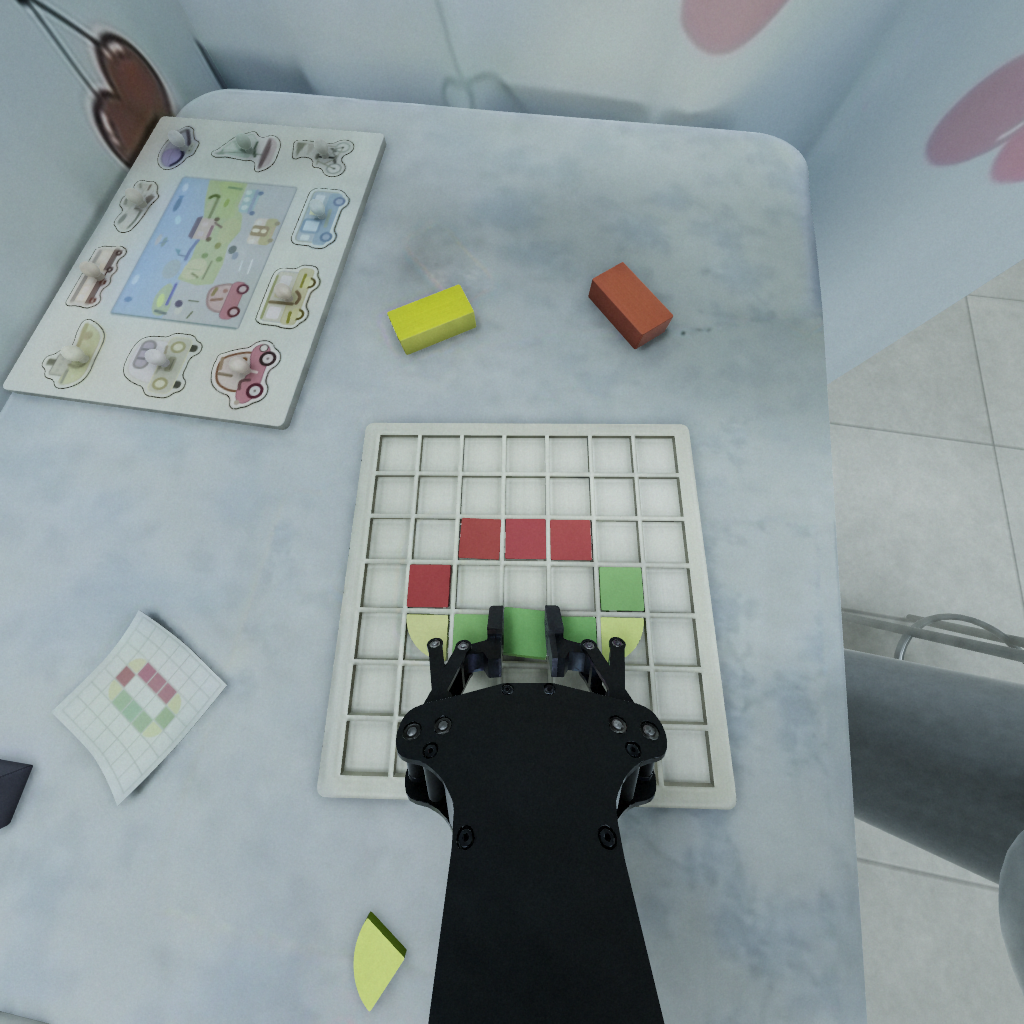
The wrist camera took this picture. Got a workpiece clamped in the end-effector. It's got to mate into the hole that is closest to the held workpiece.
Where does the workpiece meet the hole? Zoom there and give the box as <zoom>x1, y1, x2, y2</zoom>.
<zoom>460, 560, 590, 690</zoom>
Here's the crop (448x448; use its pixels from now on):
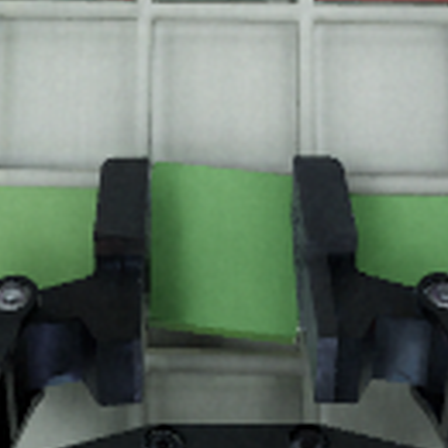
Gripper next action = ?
Tilt the workpiece's tail end 29.3 degrees down in the image, pivoting on its leading end. Twist it 5.5 degrees counterclockwise, as seen from its tail end. Move the workpiece 0.6 mm right and 4.6 mm down in the image. Then guide it straight in.
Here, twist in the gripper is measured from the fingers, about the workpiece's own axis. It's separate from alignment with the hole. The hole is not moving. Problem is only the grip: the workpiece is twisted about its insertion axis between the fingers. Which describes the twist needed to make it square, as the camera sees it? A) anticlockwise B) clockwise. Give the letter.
A
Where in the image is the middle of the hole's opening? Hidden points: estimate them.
(224,271)
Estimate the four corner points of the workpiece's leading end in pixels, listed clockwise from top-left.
(154,169), (303,185), (296,345), (132,324)
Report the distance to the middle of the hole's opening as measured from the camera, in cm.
19.6 cm
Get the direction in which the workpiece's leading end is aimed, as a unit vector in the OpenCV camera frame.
[0.01, 0.67, 0.74]
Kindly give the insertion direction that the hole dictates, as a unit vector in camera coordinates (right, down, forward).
[0.02, 0.22, 0.97]
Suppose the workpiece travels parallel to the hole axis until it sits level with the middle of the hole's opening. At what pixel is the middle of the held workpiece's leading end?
(220,243)
